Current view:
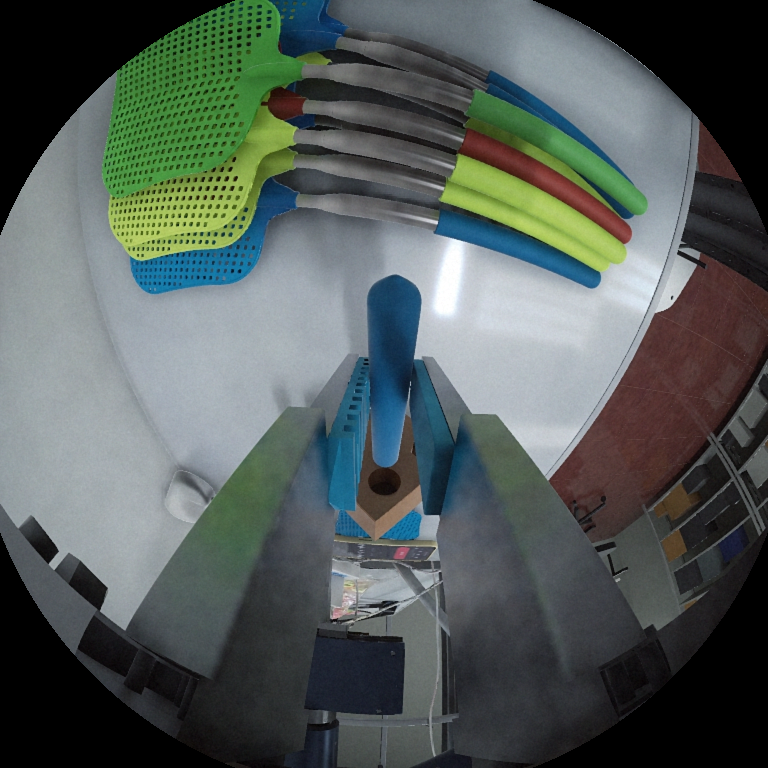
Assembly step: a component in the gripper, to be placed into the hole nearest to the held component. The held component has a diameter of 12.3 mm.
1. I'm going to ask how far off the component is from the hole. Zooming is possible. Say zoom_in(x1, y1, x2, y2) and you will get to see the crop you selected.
zoom_in(310, 340, 460, 490)
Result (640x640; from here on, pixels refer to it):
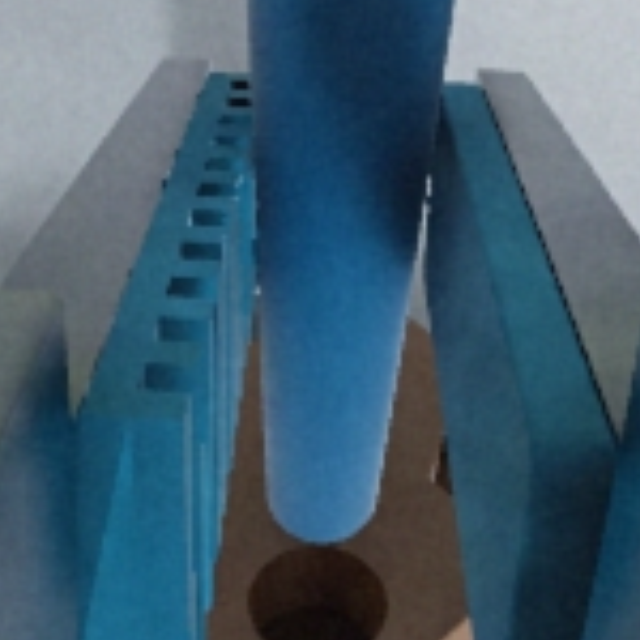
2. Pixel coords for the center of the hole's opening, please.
(317, 602)
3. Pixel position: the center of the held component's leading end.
(321, 493)
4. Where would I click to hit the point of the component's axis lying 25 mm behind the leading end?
(327, 394)
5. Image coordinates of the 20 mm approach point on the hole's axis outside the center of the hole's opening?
(325, 505)
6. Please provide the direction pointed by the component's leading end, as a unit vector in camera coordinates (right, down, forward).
[-0.02, 0.59, 0.81]
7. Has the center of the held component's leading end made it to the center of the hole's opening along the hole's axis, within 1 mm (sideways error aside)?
No
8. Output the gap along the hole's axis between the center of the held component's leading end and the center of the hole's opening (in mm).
16.8
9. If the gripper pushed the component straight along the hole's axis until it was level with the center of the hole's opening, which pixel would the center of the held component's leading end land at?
(316, 574)
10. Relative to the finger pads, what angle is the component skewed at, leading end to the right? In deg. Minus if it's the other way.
0
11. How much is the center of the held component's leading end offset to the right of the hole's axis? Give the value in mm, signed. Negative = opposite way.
-0.4
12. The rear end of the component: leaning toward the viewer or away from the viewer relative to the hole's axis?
Toward
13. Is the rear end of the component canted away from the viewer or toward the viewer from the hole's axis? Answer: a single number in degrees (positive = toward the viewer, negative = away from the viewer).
+15
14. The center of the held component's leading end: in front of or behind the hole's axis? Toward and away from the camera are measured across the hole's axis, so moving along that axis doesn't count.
Behind
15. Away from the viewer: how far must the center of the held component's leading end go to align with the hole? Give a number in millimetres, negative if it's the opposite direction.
-4.1
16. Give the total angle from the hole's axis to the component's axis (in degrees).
15
